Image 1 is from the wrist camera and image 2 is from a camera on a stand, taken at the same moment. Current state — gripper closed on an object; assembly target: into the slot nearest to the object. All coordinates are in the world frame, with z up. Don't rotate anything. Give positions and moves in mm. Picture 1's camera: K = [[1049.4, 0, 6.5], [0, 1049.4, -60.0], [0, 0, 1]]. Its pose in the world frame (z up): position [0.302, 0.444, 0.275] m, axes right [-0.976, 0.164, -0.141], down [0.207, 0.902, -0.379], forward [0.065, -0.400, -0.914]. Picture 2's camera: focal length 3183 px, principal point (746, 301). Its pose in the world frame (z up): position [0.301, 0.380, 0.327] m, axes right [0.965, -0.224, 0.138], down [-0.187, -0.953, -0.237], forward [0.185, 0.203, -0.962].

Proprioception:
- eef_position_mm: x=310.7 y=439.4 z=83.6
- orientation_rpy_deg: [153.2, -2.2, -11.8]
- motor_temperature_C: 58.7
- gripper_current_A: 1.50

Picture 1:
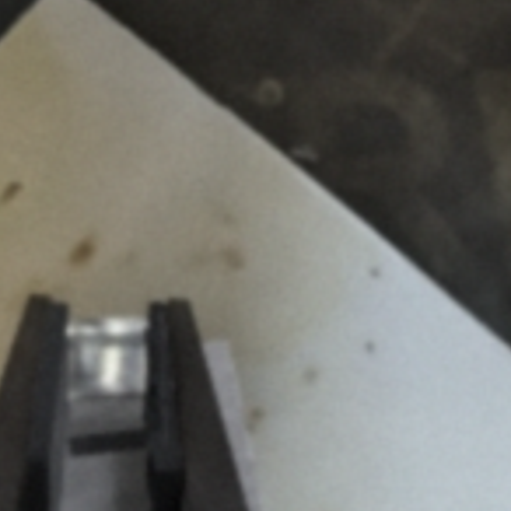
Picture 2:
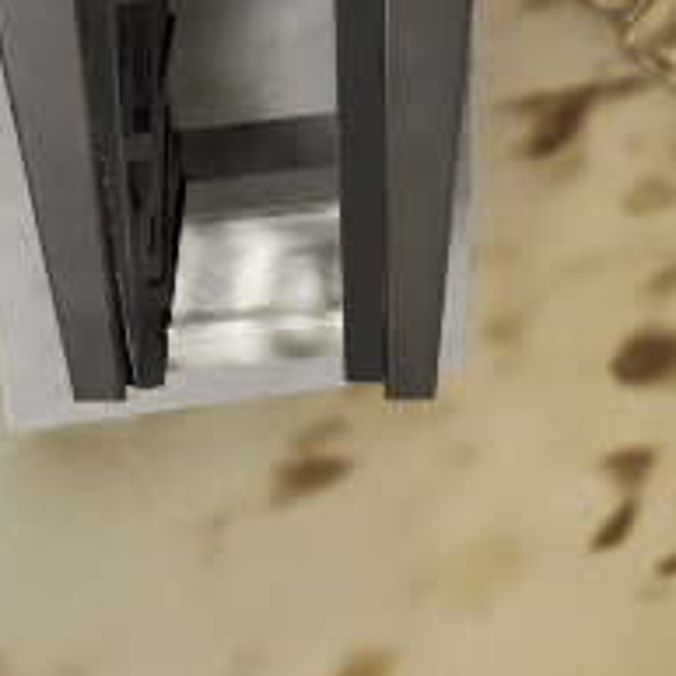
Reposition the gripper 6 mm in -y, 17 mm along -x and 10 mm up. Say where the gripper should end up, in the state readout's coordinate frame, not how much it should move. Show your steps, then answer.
Now at x=310.7 y=439.4 z=83.6
Move by x=-17.0 y=-6.0 z=10.0
x: 310.7 - 17.0 = 293.7
y: 439.4 - 6.0 = 433.4
z: 83.6 + 10.0 = 93.6
Answer: x=293.7 y=433.4 z=93.6
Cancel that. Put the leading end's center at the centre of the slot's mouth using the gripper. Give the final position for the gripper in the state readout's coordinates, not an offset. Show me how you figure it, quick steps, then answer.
Now at x=310.7 y=439.4 z=83.6
Move by x=0.1 y=7.2 z=-3.5
x: 310.7 + 0.1 = 310.8
y: 439.4 + 7.2 = 446.6
z: 83.6 - 3.5 = 80.1
Answer: x=310.8 y=446.6 z=80.1
